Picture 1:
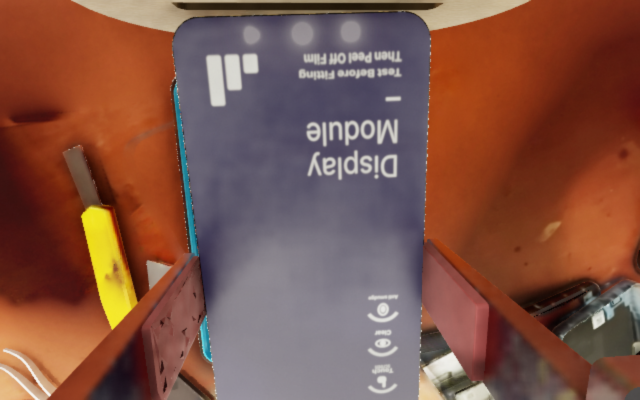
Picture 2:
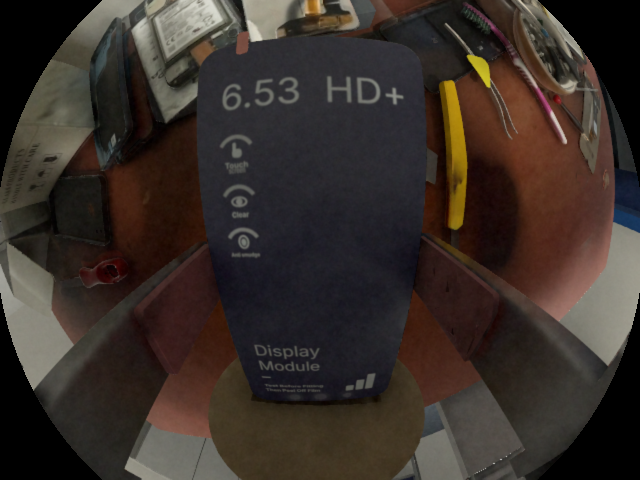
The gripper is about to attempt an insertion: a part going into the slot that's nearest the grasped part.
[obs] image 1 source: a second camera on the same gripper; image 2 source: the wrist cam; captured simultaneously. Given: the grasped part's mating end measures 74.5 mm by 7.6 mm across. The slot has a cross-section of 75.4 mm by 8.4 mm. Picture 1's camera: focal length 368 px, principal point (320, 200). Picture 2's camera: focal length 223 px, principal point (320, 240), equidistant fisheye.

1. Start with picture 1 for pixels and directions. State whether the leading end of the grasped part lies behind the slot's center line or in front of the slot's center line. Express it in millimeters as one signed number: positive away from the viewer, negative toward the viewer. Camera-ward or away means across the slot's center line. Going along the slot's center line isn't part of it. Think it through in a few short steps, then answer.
Picture 1: leading end at (302, 15), slot at (310, 6)
Picture 2: leading end at (320, 396), slot at (315, 399)
Let g be the gap along the axis, d the offset away from picture 1's camera, and s the offset to the right in picture 1
s ≈ -2.4 mm
In picture 1 it looks 2.4 mm out along the axis: 0.97 g + 0.23 d = 2.4
In picture 2 it looks 2.0 mm out along the axis: 0.51 g + 0.86 d - 0.02 s = 2.0
Solving: g = 2.3 mm, d = 0.9 mm
Final answer: 0.9
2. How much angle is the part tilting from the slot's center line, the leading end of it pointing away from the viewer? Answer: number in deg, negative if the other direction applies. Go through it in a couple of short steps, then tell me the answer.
If it were straight, the part would be seen about 78° from end-on
It's seen about 78° from end-on
Its rear end leans 78 - 78 = 0°
Final answer: 0
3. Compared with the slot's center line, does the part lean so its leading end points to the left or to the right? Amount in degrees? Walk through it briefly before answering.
Leading end at (302, 15)
50 mm back along its center line: (309, 184)
If it were straight, that would be at (307, 184)
The difference has a component of 2.4 px to the right
At about 3.09 px/mm, that's 2.4 / 3.09 = 0.8 mm
Its rear end leans asin(0.8 / 50) = 1° that way, so its leading end points to the left
Final answer: left, 1 degree
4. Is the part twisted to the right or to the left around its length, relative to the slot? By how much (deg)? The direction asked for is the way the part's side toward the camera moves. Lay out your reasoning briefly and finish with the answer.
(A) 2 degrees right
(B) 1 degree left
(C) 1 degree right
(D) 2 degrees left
Across its leading end, its midline runs from (185, 18) to (415, 13)
Matched to the slot, that would run from (184, 18) to (414, 13)
So it's rolled about 2° to the left
Final answer: D
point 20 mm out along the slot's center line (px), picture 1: (312, 79)
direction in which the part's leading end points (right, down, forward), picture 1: [-0.04, -0.97, -0.25]
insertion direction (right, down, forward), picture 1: [-0.02, -0.97, -0.25]
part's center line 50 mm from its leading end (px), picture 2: (317, 336)
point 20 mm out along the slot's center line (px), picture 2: (315, 380)
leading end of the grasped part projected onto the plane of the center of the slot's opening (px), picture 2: (320, 398)
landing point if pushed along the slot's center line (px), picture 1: (302, 7)
